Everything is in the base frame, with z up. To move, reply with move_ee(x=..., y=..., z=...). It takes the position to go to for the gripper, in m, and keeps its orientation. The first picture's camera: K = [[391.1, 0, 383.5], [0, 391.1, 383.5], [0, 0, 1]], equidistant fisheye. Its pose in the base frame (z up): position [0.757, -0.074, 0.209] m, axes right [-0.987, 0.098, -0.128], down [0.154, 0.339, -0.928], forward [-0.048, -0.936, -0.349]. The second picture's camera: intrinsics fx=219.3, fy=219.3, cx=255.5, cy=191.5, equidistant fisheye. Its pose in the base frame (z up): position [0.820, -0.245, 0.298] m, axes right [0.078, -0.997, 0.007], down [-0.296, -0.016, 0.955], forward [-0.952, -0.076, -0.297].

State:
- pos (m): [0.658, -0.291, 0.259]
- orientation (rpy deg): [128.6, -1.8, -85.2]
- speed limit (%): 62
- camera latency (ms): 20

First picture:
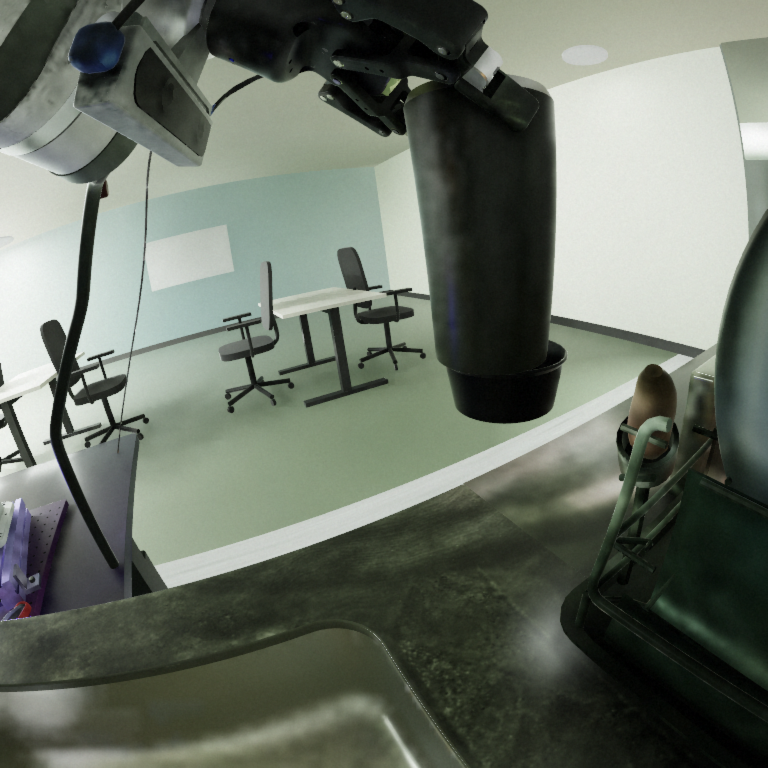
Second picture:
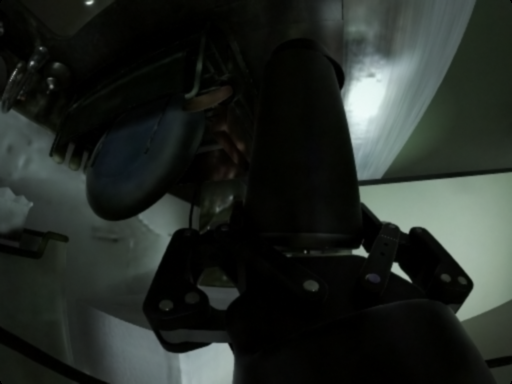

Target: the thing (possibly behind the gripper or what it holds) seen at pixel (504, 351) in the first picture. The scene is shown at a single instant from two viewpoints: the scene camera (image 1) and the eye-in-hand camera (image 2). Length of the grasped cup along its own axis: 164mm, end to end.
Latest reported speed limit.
62%
